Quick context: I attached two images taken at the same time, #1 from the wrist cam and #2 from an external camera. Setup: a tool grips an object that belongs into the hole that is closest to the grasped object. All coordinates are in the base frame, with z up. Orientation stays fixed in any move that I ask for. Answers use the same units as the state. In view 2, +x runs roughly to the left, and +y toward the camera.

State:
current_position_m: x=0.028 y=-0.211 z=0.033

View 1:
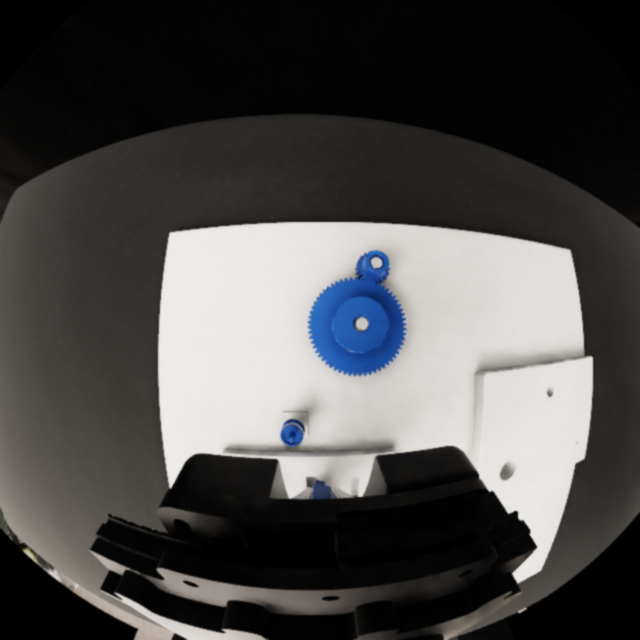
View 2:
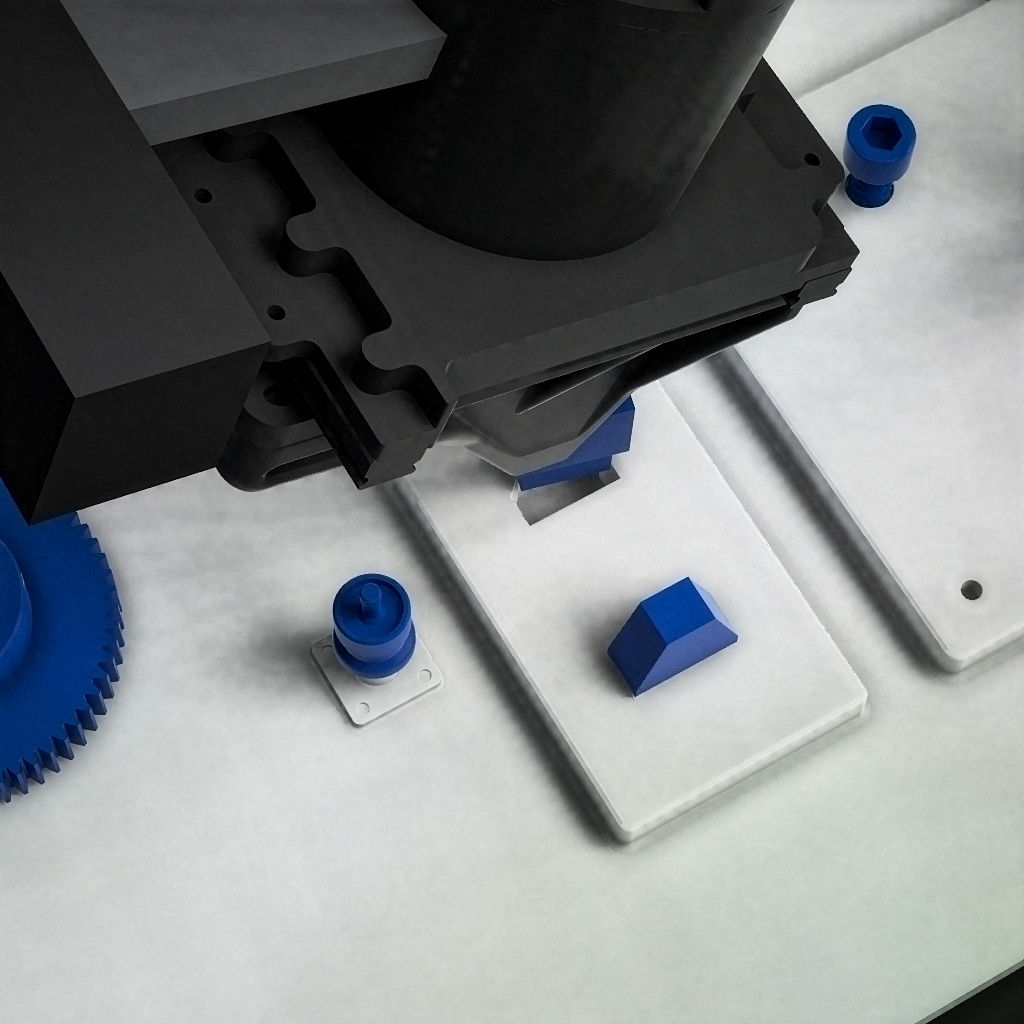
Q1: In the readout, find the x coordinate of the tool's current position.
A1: 0.028
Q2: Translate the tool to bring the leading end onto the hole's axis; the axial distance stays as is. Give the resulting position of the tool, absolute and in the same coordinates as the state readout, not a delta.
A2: x=0.028 y=-0.208 z=0.033
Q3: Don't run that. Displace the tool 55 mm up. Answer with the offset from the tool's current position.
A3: x=0.000 y=0.000 z=0.055
